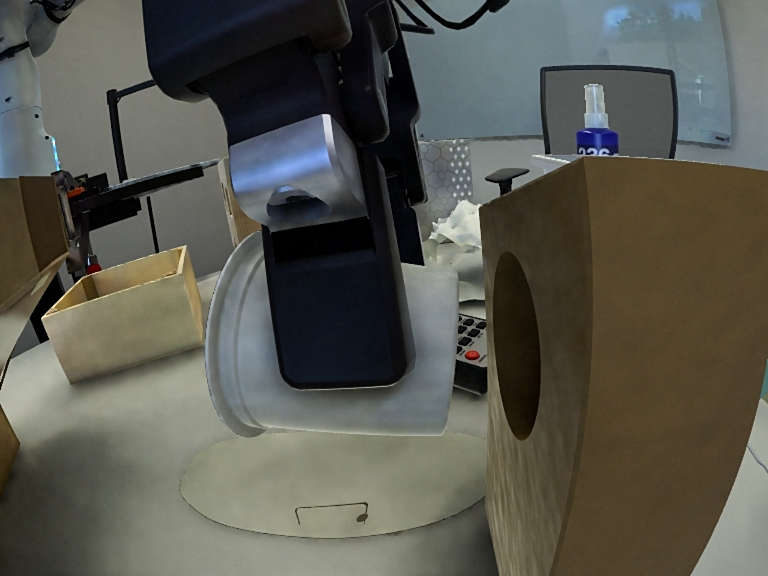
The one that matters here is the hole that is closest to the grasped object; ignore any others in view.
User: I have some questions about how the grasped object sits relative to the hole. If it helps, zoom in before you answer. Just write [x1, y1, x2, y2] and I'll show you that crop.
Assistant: [190, 90, 630, 530]
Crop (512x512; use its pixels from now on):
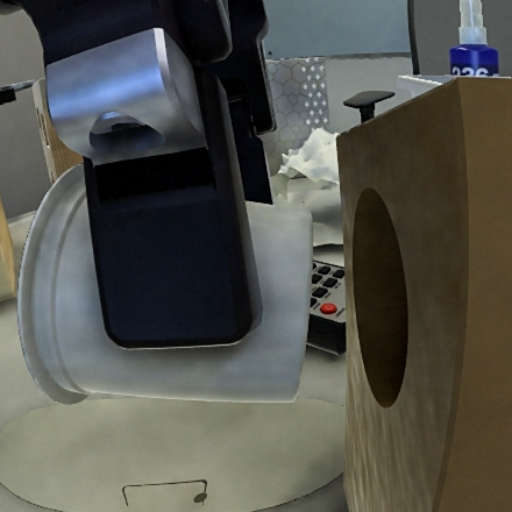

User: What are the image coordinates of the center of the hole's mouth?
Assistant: [374, 298]

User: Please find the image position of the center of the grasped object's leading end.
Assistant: [303, 306]

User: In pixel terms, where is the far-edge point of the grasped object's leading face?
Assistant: [299, 307]

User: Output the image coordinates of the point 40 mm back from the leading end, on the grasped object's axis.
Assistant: [106, 287]

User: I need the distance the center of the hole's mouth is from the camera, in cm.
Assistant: 8.5 cm

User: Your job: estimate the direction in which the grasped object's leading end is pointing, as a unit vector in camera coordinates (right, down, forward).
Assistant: [0.99, 0.07, -0.14]

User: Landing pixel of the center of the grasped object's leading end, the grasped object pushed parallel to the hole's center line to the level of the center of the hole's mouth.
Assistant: [374, 300]

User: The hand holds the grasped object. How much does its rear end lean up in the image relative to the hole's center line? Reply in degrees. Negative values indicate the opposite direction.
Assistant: +9.0

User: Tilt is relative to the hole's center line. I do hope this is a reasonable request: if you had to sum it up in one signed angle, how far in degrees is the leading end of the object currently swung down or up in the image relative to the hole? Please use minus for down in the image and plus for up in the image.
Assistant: -9.0°
